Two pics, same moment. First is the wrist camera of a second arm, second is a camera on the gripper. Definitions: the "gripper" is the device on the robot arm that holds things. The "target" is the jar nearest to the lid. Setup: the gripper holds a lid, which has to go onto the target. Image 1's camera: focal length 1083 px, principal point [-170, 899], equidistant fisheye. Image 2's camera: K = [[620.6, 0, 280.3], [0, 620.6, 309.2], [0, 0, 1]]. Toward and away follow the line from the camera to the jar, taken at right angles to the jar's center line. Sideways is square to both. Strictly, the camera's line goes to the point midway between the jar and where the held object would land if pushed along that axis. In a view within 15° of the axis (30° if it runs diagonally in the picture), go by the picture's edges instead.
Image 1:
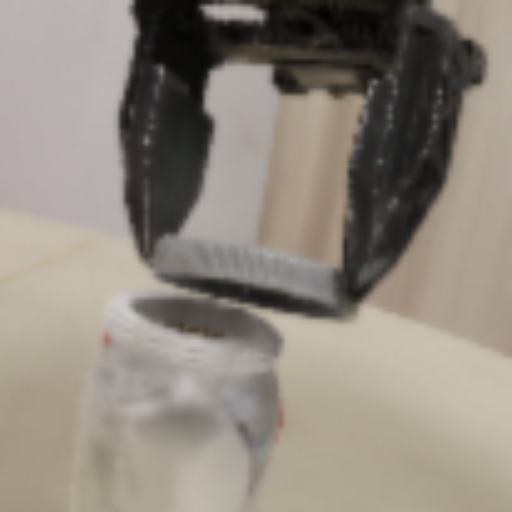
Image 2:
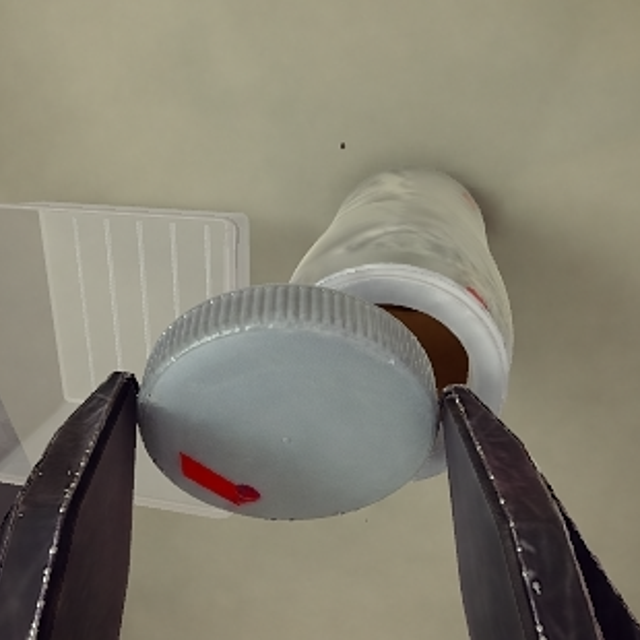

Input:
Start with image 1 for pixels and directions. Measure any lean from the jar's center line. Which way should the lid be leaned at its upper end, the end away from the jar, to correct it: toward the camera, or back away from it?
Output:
Toward the camera
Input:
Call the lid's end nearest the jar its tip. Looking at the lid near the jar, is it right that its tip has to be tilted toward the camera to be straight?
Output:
No
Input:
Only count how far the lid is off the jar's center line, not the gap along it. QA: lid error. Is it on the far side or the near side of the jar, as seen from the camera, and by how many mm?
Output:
Near side, 9 mm
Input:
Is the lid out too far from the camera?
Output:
No
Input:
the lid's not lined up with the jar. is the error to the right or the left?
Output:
to the right
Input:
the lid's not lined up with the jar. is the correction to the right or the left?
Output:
to the left
